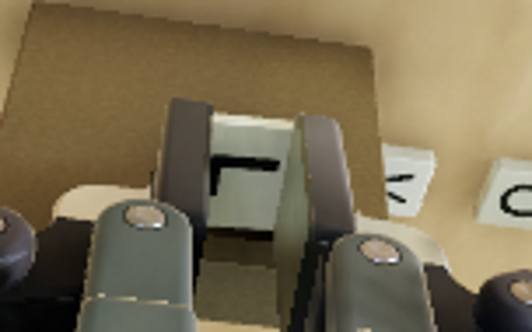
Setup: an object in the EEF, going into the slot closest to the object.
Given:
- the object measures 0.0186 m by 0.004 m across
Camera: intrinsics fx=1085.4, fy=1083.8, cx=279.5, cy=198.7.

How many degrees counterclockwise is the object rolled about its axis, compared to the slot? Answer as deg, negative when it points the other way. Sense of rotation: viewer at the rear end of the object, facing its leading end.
+7

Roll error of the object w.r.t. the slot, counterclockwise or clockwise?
Counterclockwise

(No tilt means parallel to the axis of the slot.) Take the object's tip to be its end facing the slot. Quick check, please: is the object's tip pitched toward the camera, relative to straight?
Yes

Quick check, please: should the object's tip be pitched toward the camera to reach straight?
No

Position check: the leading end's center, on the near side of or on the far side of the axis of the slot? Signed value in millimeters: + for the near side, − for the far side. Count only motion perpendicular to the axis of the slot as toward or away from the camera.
+4

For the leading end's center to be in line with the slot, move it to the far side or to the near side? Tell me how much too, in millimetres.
4 mm to the far side
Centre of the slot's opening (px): [259, 221]
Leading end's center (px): [231, 223]
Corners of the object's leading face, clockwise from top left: [174, 213], [282, 221], [287, 232], [177, 225]
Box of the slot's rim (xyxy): [187, 193, 328, 249]
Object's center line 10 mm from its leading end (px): [241, 169]
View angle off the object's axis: 64°
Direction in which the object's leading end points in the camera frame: [-0.18, 0.89, 0.42]
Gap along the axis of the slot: 2 mm
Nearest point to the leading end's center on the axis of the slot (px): [260, 213]
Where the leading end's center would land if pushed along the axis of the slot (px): [229, 230]
